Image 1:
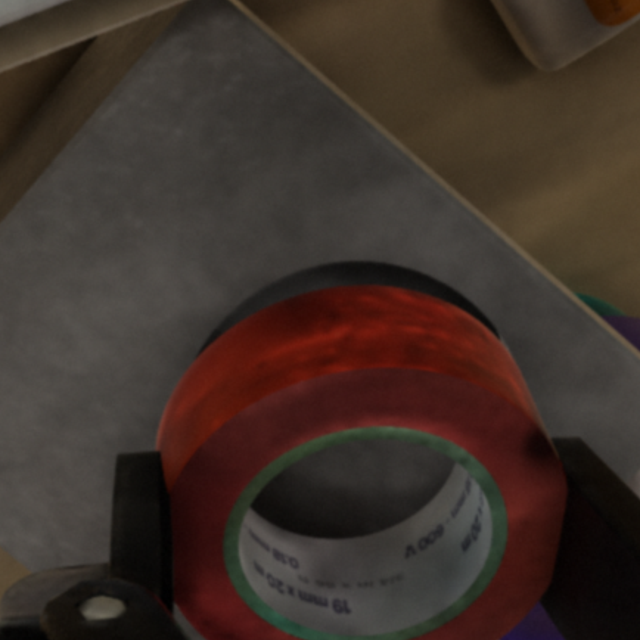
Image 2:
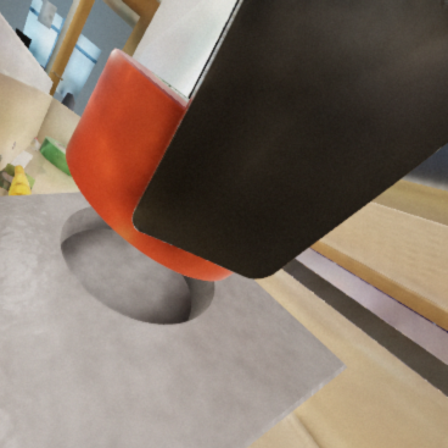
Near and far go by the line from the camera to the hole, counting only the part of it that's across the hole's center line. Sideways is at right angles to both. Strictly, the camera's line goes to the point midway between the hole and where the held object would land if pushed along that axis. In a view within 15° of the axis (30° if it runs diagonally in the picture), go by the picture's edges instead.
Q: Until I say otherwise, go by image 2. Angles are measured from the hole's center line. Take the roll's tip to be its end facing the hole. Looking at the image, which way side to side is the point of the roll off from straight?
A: Left
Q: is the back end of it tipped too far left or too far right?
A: right
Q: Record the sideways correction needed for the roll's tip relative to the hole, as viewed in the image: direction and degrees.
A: Right, 12°
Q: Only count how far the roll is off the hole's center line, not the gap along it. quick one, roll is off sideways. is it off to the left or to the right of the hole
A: to the left
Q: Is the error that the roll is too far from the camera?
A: No
